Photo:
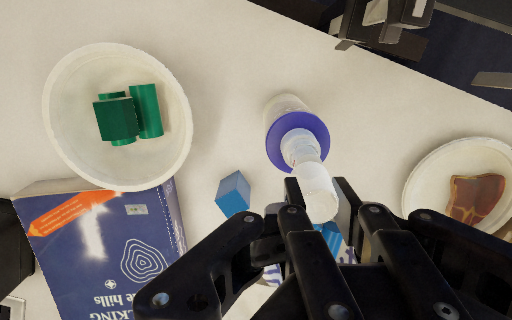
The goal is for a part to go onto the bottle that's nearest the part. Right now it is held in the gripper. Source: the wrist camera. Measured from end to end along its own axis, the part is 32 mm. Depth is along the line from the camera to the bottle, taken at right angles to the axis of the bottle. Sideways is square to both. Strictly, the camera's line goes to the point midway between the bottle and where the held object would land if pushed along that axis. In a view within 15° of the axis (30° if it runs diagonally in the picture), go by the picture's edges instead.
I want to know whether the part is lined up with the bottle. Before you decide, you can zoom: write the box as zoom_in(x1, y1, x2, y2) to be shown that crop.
zoom_in(250, 150, 350, 250)
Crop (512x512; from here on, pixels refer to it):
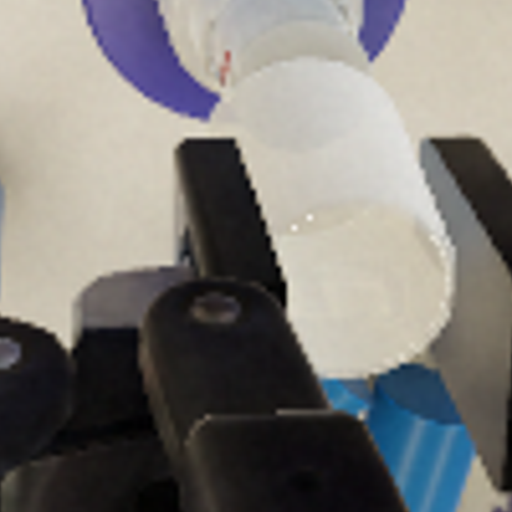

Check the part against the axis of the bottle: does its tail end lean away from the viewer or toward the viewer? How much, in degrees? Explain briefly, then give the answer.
Leading end at [301, 151]
30 mm back along its center line: [350, 285]
If it were straight, that would be at [348, 265]
The difference has a component of 20.1 px away from the viewer
At about 8.75 px/mm, that's 20.1 / 8.75 = 2.3 mm
Its tail end leans asin(2.3 / 30) = 4° that way, so its leading end points toward the viewer
Answer: 4° away

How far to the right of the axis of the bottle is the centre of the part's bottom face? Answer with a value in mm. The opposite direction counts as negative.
-3.0

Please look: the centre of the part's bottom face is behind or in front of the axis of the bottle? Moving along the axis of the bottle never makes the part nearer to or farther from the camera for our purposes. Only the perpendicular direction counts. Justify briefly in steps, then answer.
Leading end at [301, 151], bottle at [301, 87]
Gap along the axis ≈ 2.0 mm
Pushed straight on, it lands at [298, 145]
Its miss has a component of 52.1 px away from the viewer
Scale that way ≈ 7.64 px/mm
Offset = 52.1 / 7.64 = 6.8 mm
Answer: behind
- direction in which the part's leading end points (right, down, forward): [0.00, -0.40, 0.92]
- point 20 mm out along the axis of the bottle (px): [331, 151]
